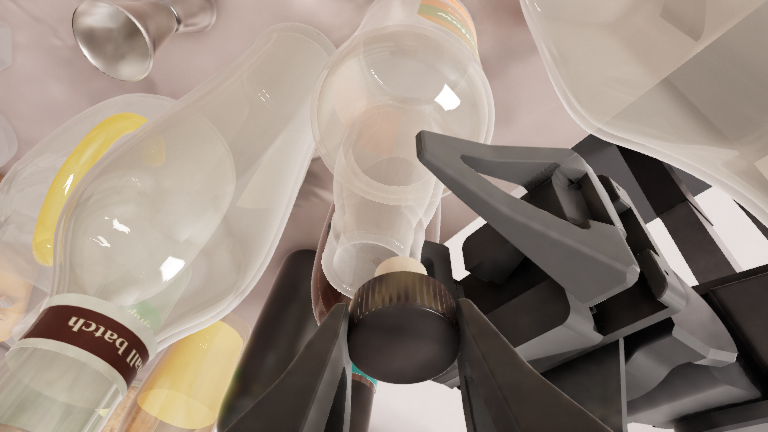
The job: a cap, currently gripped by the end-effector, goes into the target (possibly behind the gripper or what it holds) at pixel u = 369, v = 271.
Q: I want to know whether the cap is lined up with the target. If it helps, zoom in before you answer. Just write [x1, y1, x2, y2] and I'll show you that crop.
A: [240, 172, 500, 432]
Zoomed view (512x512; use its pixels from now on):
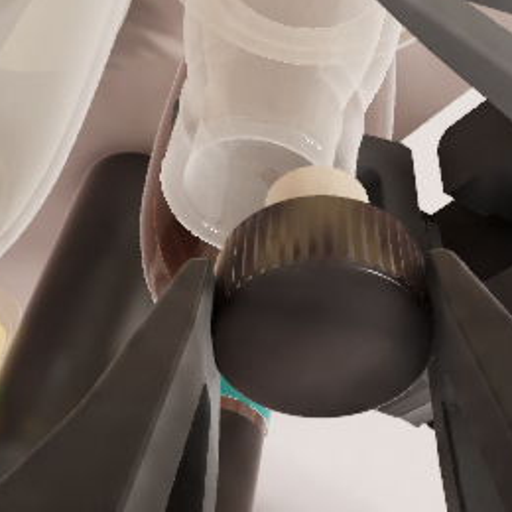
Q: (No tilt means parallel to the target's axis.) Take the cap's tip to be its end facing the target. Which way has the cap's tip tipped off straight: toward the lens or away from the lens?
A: Away from the lens, by 8.1°.
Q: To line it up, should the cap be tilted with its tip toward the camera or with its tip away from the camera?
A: Tilt it 8.1° with its tip toward the camera.
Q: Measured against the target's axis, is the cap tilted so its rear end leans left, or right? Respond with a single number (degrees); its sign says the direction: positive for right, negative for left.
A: 5.8
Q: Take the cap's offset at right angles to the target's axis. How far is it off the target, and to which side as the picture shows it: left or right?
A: 9.4 mm to the right
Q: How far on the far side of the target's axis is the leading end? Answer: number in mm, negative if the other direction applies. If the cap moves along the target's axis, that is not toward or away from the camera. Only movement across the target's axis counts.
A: -3.5
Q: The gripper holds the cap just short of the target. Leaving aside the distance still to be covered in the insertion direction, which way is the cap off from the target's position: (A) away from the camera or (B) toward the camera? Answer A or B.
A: B
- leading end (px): (316, 203)
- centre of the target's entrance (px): (254, 195)
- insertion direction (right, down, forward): [0.12, -0.62, 0.77]
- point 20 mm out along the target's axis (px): (232, 301)
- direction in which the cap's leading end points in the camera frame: [0.01, -0.52, 0.85]
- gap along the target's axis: 2.7 mm
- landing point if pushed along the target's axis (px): (318, 190)
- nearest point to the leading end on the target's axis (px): (251, 208)
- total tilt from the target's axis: 10.0°
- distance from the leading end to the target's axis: 10.1 mm
